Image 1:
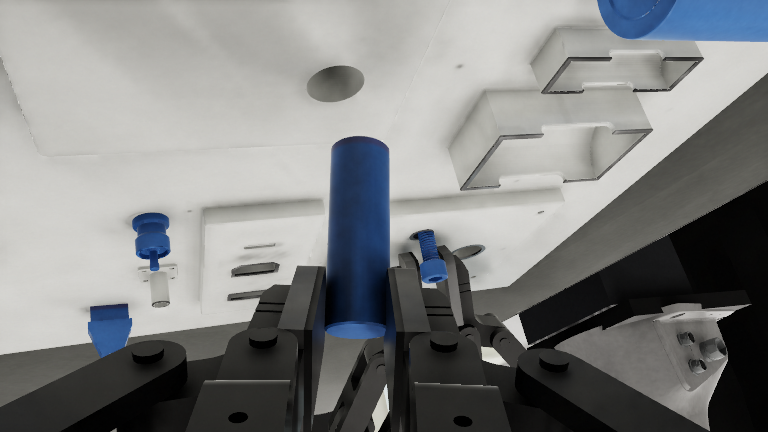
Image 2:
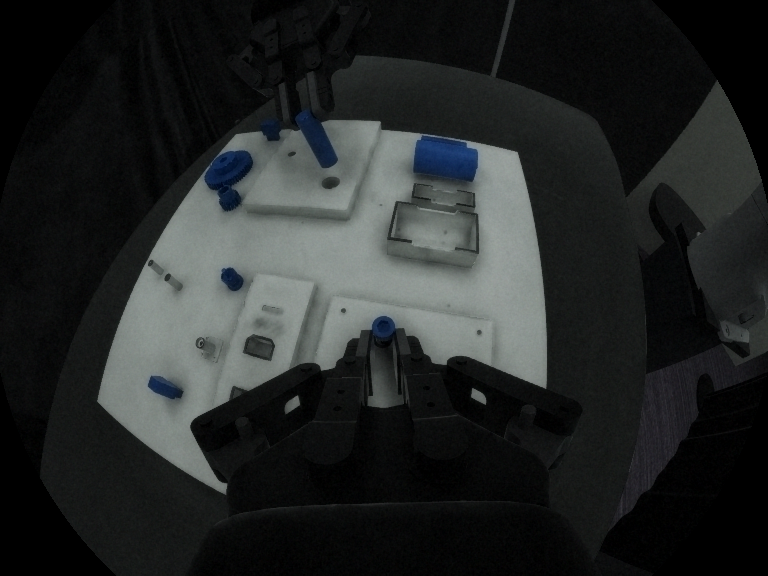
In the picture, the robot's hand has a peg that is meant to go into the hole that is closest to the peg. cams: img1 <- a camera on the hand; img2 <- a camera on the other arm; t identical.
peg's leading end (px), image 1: (360, 149)
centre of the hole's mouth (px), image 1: (335, 84)
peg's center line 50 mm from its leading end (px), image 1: (356, 330)
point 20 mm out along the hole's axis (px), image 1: (349, 143)
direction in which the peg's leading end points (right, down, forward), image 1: [0.00, -0.92, 0.40]
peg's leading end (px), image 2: (329, 162)
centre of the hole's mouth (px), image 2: (330, 182)
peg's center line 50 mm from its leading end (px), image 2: (304, 114)
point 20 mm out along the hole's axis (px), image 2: (326, 165)
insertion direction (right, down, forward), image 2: [0.02, 0.45, 0.89]
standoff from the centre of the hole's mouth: 22.6 mm
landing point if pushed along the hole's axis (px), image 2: (333, 182)
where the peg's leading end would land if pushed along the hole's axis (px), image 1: (344, 83)
